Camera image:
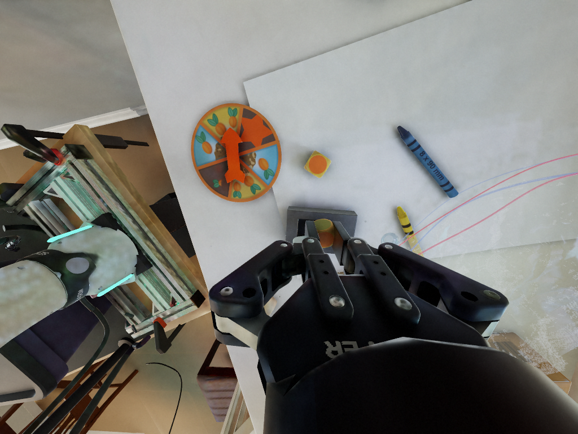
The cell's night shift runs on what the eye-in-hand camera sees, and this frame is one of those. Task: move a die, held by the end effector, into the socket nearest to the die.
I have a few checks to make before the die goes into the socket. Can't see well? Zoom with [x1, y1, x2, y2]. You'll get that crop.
[270, 180, 370, 280]
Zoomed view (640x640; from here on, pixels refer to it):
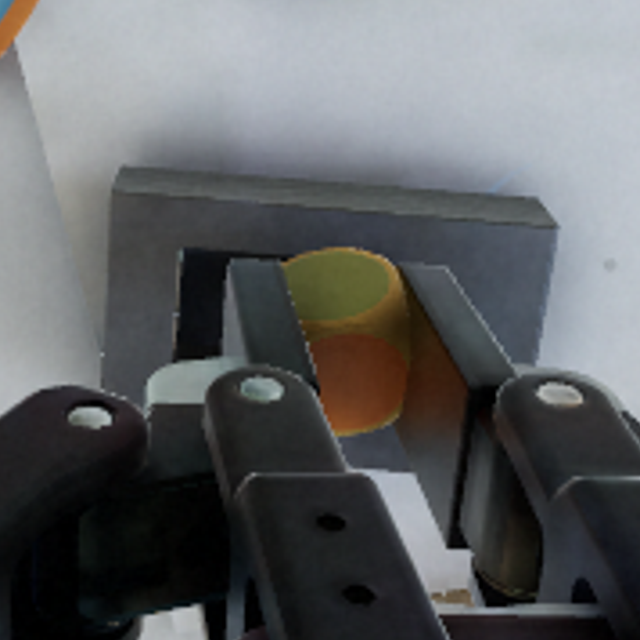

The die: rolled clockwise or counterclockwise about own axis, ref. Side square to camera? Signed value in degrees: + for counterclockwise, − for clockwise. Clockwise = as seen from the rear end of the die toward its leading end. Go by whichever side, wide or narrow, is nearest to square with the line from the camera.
-6

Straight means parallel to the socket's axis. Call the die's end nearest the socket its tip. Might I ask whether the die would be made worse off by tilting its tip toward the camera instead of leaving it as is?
Yes

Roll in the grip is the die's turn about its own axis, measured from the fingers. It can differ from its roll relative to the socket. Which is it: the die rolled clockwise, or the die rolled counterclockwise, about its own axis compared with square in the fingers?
Counterclockwise

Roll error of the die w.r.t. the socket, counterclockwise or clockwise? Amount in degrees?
Counterclockwise, 13°

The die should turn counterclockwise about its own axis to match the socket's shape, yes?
No

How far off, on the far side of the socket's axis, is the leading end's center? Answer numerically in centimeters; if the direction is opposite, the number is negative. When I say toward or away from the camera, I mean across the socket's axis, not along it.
-0.7

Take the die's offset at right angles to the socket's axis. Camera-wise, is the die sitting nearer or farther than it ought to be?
nearer

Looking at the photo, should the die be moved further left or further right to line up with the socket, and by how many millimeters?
Further left, 13 mm
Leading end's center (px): (326, 302)
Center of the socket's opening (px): (239, 314)
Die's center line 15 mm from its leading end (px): (342, 364)
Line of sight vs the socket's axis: 21°
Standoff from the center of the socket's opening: 1.3 cm
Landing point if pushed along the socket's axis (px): (322, 272)
